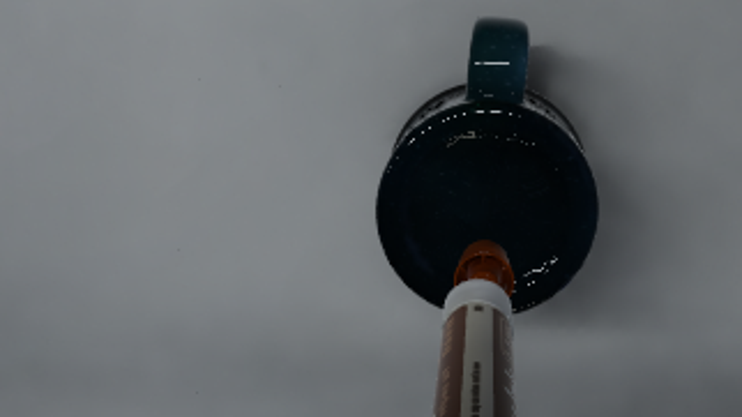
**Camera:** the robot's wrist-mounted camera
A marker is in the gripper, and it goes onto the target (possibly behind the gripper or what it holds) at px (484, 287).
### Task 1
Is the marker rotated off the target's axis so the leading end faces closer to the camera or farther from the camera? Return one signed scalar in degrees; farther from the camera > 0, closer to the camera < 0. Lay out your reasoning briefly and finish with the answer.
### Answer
If it were straight, the marker would be seen about 18° from end-on
It's seen about 22° from end-on
Its rear end leans 22 - 18 = 4° farther from the camera, so its leading end points closer to the camera
Answer: -4
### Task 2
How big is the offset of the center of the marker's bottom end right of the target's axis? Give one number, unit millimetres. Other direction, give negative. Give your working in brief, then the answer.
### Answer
Leading end at (477, 310), target at (484, 287)
Gap along the axis ≈ 23.3 mm
Pushed straight on, it lands at (478, 285)
Its miss has a component of 5.6 px left
Scale that way ≈ 3.45 px/mm
Offset = 5.6 / 3.45 = 1.6 mm
Answer: -1.6
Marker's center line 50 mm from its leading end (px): (475, 398)
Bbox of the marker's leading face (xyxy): [444, 278, 511, 341]
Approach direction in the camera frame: [0.06, -0.23, 0.97]
